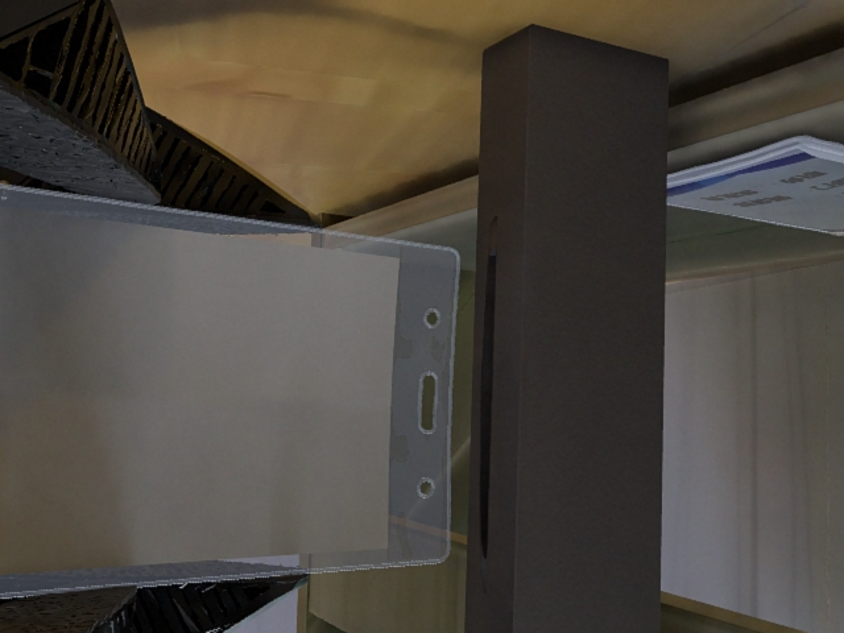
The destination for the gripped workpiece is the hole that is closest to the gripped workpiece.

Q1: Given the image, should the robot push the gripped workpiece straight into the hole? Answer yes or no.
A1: No. Swing the gripped workpiece's back end 5° away from the viewer, pivoting on its leading end. Shift the gripped workpiece 1 mm toward the top of the picture. Then guide it straight in.
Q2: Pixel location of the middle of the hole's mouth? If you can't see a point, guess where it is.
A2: [486, 401]
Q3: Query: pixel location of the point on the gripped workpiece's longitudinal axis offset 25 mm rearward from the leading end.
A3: [363, 400]
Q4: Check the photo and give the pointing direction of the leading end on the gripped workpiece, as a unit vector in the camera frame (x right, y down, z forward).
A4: [0.83, 0.08, 0.55]
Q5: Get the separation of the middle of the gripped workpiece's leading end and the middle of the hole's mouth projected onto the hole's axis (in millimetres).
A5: 9
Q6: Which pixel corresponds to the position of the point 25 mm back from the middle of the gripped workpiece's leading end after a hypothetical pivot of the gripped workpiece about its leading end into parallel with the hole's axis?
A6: [359, 400]
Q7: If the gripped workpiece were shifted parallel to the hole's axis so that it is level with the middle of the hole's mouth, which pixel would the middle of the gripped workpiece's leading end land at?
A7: [486, 404]
